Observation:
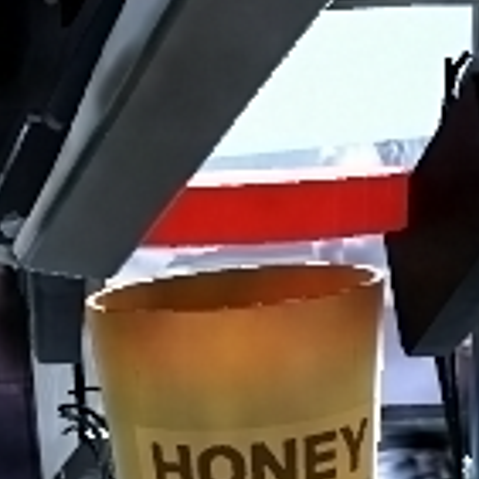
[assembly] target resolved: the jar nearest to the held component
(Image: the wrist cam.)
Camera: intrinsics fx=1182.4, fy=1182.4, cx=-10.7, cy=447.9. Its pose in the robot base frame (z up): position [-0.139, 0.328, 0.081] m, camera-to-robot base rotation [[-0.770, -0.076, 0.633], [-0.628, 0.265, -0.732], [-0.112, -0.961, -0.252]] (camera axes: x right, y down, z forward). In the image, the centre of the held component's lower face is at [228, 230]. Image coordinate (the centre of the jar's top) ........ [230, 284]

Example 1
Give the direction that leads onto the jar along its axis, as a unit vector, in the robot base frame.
[0.00, 0.00, -1.00]
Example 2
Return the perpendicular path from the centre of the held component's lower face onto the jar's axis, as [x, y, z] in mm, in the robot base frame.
[3.5, -6.2, 0.0]
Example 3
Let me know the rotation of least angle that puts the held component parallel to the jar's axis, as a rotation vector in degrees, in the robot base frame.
[-2, 3, 0]
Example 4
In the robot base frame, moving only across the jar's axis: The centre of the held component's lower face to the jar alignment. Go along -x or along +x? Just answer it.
+x
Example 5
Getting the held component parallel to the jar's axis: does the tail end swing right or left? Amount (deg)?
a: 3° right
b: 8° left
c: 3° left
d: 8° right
c
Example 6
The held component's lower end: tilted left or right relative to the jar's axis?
Left
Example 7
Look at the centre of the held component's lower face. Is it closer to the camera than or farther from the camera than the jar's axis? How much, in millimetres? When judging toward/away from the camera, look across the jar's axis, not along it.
Can't tell exactly from this view: probably between 13.0 mm closer and 3.0 mm farther. I'd look again from closer, or from another side.
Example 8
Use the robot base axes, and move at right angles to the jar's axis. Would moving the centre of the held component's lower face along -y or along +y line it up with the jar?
-y
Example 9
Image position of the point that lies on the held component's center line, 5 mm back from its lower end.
[228, 195]
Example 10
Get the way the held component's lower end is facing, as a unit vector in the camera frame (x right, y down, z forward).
[0.05, 0.97, 0.25]
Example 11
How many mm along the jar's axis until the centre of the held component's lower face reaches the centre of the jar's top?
8.8 mm
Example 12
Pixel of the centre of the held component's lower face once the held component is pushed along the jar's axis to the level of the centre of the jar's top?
[231, 291]
